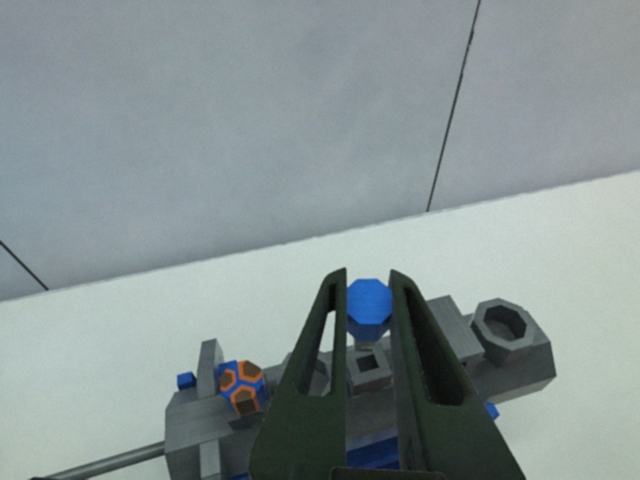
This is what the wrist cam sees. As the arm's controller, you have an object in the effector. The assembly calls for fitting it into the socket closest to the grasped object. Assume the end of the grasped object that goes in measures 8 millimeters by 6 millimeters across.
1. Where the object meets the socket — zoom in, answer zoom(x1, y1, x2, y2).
zoom(320, 280, 420, 380)
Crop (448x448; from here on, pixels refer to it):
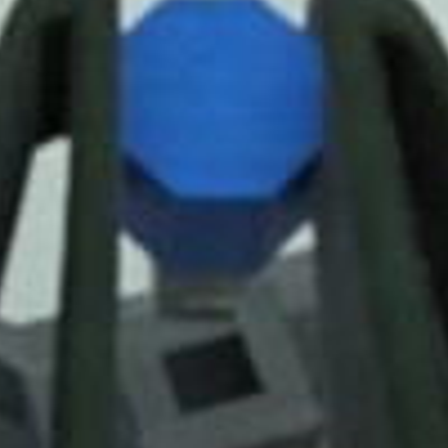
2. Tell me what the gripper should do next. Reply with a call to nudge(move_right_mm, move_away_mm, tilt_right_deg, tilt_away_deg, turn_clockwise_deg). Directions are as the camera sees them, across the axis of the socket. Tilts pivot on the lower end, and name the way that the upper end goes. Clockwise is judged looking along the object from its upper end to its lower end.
nudge(2.7, -0.5, 0, 9, -17)
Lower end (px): (193, 288)
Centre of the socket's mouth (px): (211, 372)
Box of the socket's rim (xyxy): [157, 329, 266, 417]
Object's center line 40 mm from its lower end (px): (215, 104)
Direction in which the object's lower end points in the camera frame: [0.06, 0.56, 0.82]
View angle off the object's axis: 19°
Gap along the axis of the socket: 15.4 mm
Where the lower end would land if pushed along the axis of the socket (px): (184, 362)
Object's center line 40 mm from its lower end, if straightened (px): (225, 32)
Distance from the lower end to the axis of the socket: 2.8 mm
